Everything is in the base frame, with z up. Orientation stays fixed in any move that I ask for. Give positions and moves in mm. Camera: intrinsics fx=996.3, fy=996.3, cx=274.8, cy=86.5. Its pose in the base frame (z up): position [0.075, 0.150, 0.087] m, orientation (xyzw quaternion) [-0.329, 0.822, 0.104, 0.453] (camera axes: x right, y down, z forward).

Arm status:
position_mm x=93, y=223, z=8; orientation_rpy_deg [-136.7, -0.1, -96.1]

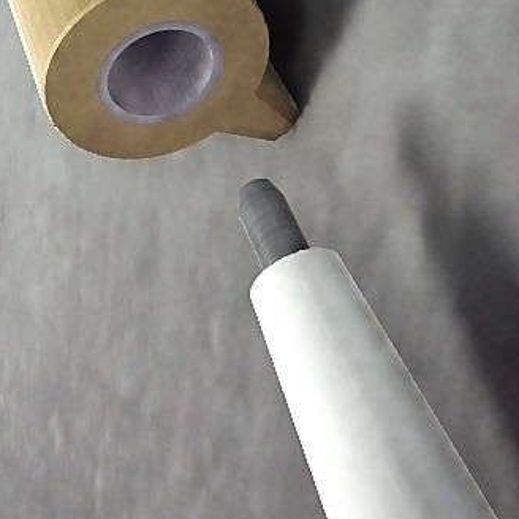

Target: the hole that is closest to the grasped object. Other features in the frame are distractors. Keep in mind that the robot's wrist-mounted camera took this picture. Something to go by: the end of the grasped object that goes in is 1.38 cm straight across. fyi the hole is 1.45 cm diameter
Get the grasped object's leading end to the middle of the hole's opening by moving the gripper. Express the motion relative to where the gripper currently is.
x=20, y=-1, z=6
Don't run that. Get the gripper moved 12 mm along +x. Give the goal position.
x=105, y=223, z=8
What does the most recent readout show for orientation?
[-136.7, -0.1, -96.1]
